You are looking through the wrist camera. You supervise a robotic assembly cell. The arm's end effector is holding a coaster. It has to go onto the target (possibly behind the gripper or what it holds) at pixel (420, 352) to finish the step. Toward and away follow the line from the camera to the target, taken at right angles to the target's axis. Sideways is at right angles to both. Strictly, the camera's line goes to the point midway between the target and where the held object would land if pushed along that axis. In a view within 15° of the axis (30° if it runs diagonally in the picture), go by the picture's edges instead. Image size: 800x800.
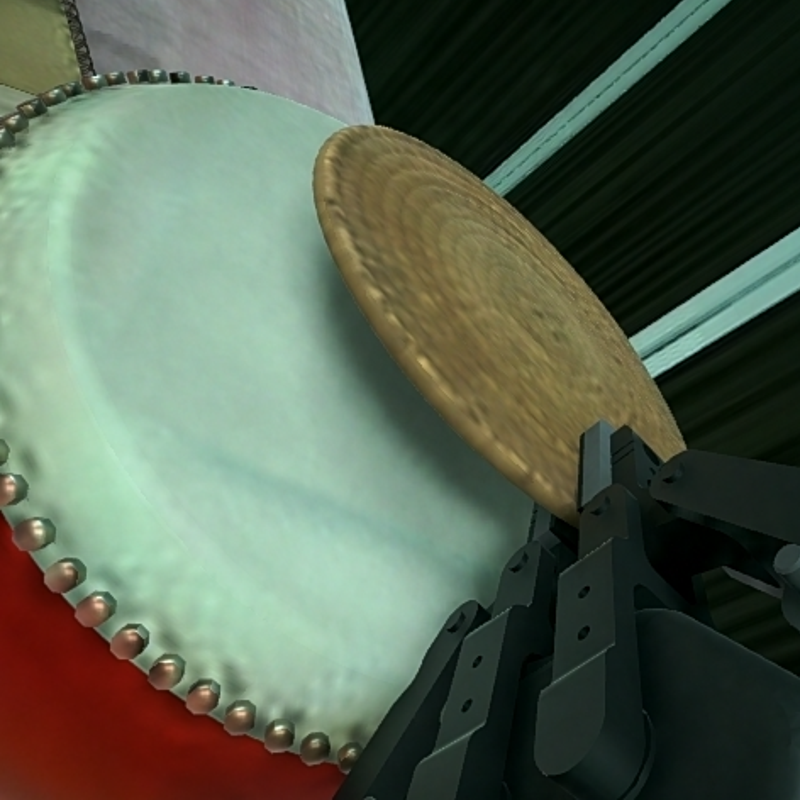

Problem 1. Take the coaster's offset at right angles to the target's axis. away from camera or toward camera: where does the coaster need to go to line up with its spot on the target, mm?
toward camera, 20.8 mm
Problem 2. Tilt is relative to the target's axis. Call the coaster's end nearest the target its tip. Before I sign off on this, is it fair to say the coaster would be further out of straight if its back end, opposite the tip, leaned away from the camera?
Yes
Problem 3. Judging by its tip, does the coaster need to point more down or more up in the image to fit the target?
up
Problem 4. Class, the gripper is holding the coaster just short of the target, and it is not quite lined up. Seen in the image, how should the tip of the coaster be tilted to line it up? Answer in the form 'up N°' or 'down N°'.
up 4°
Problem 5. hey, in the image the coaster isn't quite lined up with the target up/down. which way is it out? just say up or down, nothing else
down
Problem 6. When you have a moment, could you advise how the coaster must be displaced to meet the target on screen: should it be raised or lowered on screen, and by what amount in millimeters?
Raised, 13.4 mm
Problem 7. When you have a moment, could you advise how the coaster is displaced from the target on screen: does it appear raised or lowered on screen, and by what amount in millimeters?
Lowered, 13.4 mm
